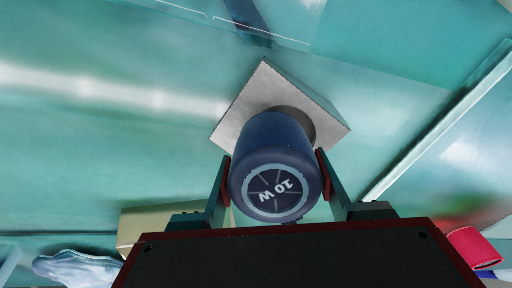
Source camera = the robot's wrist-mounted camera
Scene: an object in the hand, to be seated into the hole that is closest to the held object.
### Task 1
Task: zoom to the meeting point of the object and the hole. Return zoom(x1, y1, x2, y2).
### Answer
zoom(190, 70, 340, 220)
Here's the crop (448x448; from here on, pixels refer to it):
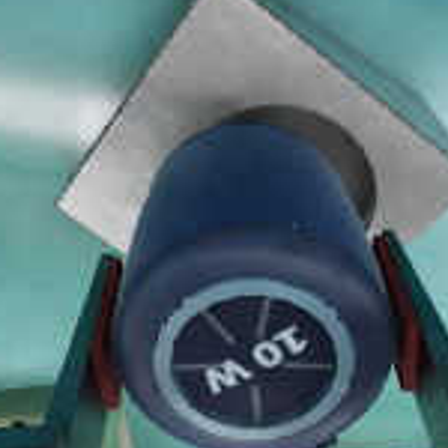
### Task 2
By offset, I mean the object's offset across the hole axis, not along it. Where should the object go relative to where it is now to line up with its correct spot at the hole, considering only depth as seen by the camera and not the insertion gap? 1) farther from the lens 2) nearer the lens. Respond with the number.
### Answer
2
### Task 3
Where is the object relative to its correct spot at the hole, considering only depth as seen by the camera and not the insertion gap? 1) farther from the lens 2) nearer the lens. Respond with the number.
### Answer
1
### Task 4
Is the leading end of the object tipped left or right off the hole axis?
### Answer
Left
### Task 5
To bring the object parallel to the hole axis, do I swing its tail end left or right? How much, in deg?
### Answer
7.7 degrees left
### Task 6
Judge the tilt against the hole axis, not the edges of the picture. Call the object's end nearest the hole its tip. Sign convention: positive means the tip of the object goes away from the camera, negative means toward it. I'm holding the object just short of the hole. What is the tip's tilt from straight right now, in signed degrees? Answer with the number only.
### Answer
2.5
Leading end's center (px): [244, 214]
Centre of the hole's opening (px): [277, 199]
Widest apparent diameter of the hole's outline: 194 px
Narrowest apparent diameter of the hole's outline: 175 px
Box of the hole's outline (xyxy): [182, 105, 376, 281]
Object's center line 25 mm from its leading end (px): [246, 245]
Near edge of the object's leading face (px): [263, 121]
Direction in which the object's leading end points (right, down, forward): [0.04, -0.44, 0.90]
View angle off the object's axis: 25.6 degrees
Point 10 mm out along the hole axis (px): [275, 210]
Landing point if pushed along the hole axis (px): [248, 198]
